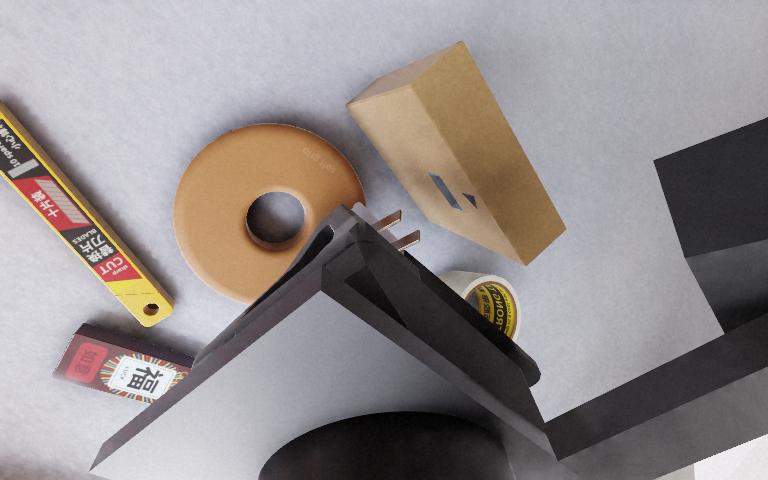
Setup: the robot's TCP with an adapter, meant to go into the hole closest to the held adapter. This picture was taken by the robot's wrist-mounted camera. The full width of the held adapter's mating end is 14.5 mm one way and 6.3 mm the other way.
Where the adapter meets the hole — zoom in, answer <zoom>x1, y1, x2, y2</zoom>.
<zoom>380, 160, 500, 280</zoom>
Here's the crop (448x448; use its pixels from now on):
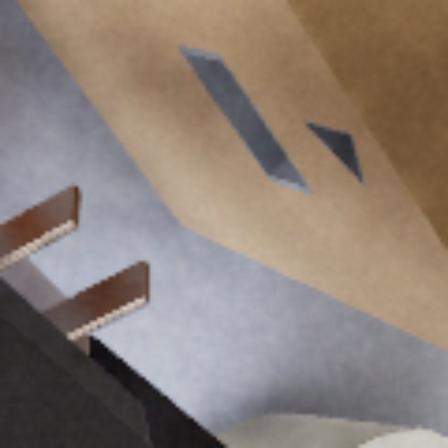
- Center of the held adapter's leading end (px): (113,243)
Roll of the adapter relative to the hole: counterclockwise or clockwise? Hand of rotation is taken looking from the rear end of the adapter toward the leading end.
Clockwise
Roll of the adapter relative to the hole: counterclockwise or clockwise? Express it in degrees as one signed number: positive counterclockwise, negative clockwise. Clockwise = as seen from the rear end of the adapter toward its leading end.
-9.3
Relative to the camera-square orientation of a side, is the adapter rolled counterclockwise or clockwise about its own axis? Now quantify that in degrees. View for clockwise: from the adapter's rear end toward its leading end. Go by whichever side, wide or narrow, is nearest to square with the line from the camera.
Clockwise, 35.1 deg
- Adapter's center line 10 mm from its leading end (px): (39,282)
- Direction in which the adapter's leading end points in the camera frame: [0.79, -0.41, -0.46]
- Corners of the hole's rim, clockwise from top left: (183,53), (222,61), (308,188), (267,174)
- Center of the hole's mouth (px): (245,120)
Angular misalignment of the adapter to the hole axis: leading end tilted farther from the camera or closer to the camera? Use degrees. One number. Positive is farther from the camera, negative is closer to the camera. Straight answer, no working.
-32.5
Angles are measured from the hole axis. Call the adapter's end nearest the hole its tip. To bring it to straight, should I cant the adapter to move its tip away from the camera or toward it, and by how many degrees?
Tip away from the camera, 32.5°
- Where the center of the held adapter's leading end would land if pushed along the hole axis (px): (249,123)
